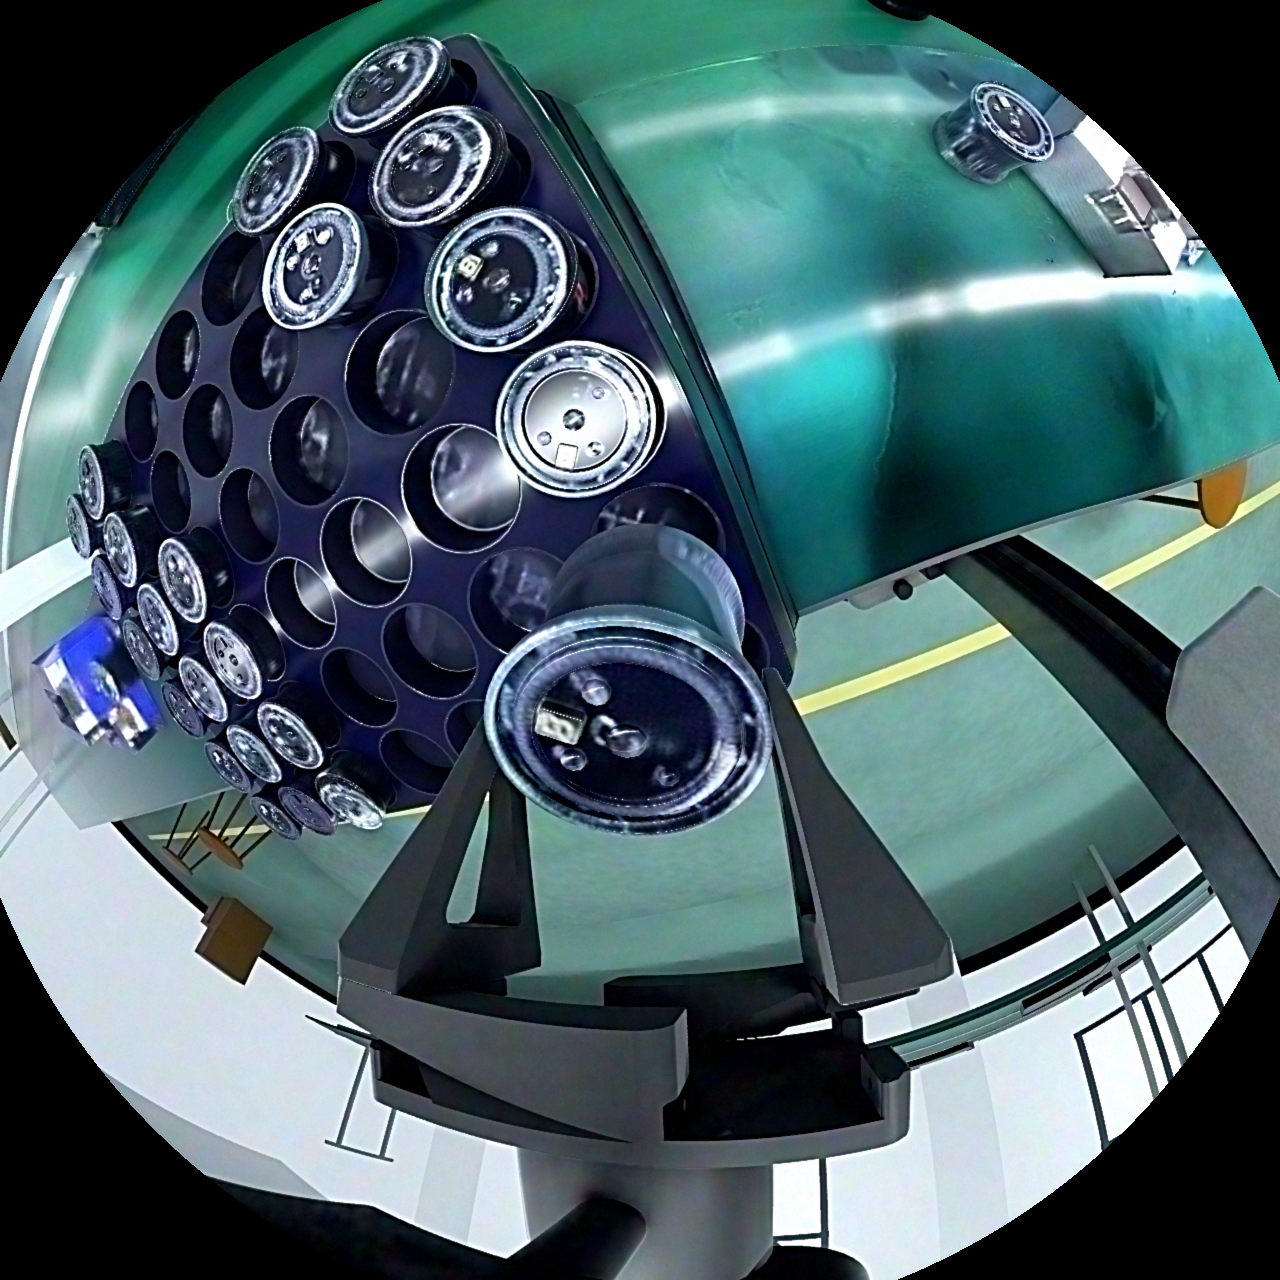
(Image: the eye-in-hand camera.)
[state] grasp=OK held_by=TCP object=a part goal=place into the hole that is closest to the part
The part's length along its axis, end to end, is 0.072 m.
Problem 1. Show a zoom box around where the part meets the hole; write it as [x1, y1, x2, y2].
[370, 380, 880, 890]
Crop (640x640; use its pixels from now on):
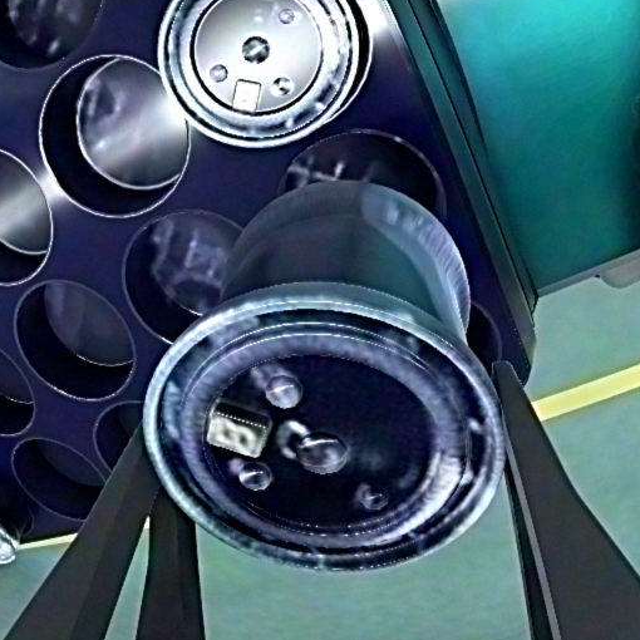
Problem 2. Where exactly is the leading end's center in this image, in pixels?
(346, 294)
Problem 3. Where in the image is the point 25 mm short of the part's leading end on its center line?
(339, 338)
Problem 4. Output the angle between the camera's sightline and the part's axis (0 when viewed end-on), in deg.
27.1
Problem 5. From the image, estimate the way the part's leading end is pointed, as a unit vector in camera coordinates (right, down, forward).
[0.08, -0.50, 0.86]
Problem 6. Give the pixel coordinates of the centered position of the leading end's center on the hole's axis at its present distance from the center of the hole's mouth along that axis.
(346, 310)
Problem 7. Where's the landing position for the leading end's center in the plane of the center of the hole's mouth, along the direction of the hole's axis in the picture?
(357, 202)
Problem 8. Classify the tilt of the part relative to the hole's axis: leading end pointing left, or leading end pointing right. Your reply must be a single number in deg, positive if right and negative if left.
0.8
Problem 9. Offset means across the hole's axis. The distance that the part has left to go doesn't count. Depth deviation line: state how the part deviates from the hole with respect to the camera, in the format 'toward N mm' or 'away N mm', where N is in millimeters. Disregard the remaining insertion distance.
toward 5.4 mm
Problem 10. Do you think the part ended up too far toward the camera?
Yes
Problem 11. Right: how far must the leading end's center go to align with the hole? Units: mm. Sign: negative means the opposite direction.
0.6
